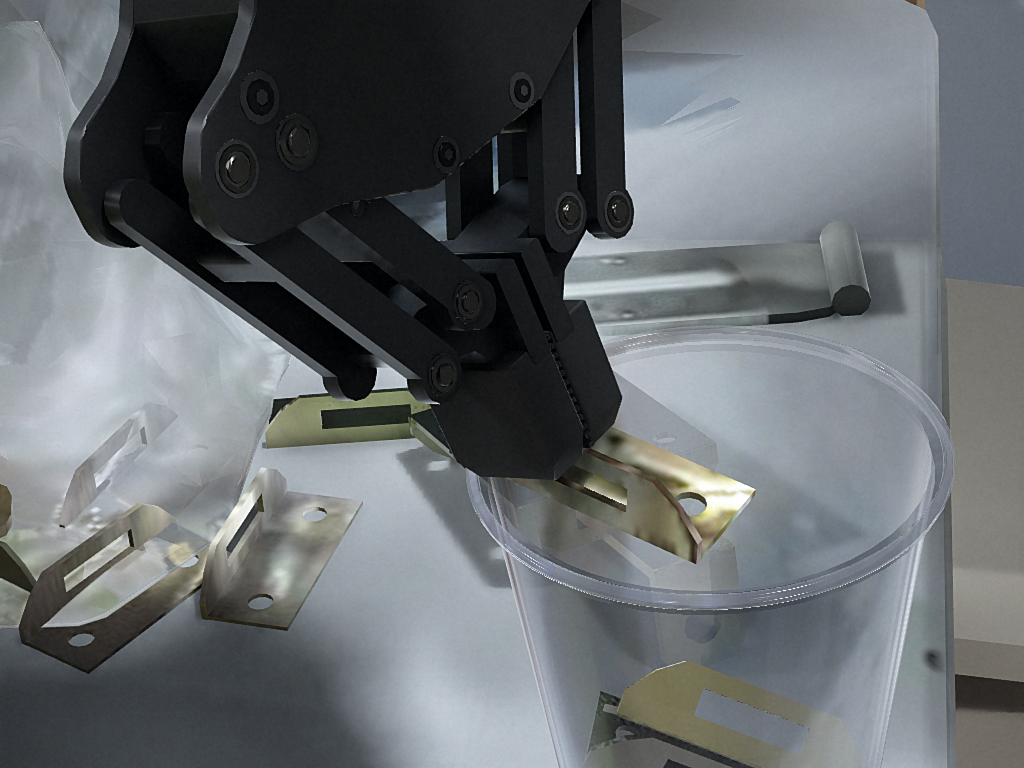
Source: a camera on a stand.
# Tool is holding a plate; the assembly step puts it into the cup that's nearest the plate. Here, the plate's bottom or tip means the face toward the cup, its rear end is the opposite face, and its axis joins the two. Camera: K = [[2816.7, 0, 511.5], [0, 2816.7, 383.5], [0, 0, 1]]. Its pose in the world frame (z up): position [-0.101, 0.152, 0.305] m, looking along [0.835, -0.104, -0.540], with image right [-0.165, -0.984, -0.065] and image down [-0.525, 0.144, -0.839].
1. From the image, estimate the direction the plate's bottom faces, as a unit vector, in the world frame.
[0.16, 0.05, -0.99]
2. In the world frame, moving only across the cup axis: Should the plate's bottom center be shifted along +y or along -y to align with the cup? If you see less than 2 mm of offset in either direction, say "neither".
-y
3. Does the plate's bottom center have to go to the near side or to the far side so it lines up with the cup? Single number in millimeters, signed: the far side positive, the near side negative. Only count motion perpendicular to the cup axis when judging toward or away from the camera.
15
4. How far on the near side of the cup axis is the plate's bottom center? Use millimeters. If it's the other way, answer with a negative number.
15
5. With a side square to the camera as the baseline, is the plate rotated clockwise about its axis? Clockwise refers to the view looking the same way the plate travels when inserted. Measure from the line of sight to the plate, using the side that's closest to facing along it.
yes
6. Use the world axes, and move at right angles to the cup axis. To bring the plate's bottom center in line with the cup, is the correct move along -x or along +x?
+x
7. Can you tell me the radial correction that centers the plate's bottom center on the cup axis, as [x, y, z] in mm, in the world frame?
[11.5, -17.9, 0.0]
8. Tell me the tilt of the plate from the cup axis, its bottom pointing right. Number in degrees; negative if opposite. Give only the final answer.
-5
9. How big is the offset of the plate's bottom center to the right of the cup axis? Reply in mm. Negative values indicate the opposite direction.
-15
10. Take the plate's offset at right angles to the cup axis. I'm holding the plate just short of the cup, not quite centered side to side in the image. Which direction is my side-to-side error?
Leftward.
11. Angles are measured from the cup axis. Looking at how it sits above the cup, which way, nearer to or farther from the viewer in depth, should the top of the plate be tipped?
Away from the viewer
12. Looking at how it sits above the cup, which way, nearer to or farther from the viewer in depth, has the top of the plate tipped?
Toward the viewer
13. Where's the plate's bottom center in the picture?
(601, 475)
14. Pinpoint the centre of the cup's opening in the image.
(709, 451)
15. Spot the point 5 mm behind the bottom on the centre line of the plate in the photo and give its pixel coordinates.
(602, 448)
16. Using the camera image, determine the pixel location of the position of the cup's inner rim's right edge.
(937, 441)
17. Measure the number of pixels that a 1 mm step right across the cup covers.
6.9
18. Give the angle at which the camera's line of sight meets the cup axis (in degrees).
56
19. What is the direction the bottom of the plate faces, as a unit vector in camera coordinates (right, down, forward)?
[-0.02, 0.75, 0.66]
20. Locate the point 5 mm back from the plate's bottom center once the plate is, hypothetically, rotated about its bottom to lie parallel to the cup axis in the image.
(599, 445)
